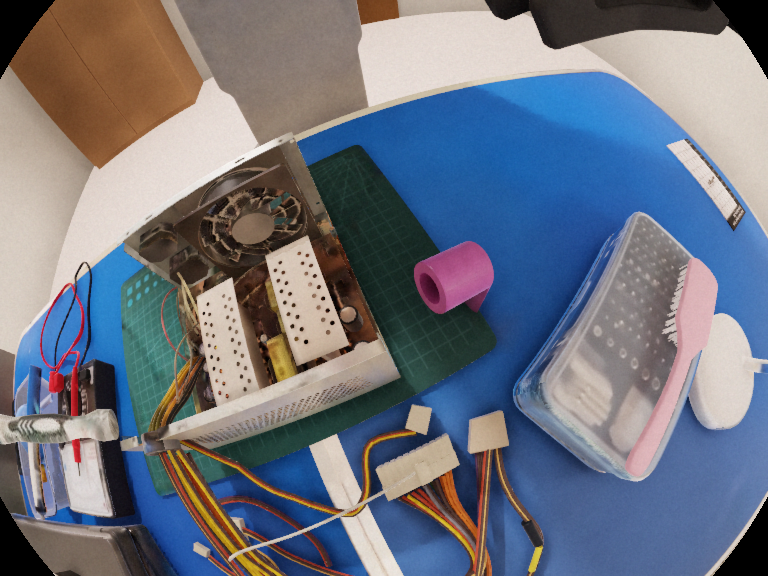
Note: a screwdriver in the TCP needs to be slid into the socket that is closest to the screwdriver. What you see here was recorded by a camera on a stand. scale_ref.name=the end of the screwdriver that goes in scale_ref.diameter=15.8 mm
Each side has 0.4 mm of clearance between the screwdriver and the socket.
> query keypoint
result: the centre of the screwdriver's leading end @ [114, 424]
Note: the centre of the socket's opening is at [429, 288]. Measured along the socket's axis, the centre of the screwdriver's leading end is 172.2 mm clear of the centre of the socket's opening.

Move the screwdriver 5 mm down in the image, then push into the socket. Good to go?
Not yet. Tilt the screwdriver's back end 15° down in the image and 20° away from the camera, pivoting on its leading end. Then make that move, and push it straight in.
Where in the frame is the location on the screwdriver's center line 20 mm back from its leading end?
[82, 426]
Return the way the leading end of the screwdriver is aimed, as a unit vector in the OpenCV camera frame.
[0.81, -0.08, 0.58]
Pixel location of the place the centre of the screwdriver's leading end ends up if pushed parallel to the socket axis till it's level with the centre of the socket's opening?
[425, 280]
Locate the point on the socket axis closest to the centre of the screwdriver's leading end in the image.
[118, 432]
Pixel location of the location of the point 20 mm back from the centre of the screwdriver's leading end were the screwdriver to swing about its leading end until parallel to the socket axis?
[91, 434]
